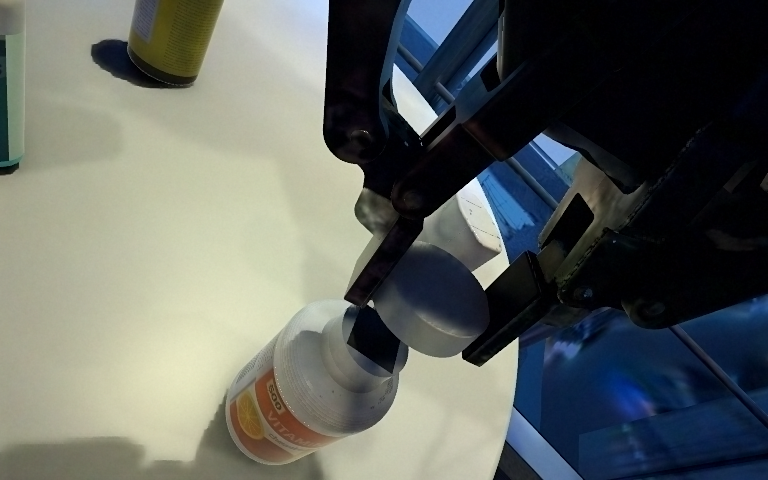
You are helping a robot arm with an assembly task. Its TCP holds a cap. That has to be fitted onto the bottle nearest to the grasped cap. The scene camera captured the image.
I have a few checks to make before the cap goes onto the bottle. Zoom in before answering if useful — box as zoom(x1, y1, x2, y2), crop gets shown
zoom(300, 190, 530, 420)
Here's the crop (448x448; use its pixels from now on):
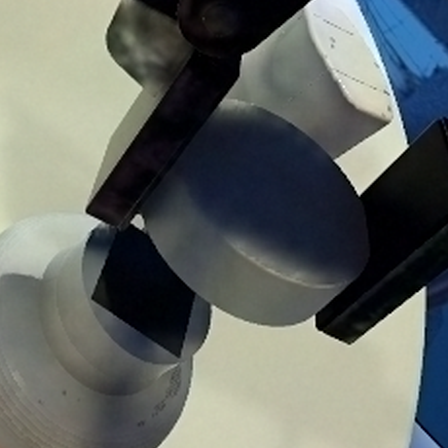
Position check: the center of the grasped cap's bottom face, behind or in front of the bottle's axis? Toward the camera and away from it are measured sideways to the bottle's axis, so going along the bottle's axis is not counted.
behind
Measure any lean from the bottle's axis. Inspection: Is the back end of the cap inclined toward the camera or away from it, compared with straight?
The back end is inclined 2° toward the camera.
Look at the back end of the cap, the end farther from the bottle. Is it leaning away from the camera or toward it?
Toward it
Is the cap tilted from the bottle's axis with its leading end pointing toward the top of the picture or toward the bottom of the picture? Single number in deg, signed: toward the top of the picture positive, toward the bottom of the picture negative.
-10
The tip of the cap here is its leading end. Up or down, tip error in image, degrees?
Down 10°
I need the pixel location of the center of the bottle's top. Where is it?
(150, 284)
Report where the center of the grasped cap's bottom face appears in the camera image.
(237, 224)
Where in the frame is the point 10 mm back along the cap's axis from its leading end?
(268, 189)
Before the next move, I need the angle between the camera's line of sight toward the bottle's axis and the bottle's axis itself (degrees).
44
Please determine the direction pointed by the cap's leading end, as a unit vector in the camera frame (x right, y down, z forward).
[-0.46, 0.69, 0.56]
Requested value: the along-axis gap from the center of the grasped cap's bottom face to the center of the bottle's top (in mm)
25.1
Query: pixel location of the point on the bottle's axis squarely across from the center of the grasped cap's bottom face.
(232, 227)
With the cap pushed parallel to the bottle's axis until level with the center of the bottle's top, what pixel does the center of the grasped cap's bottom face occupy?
(155, 281)
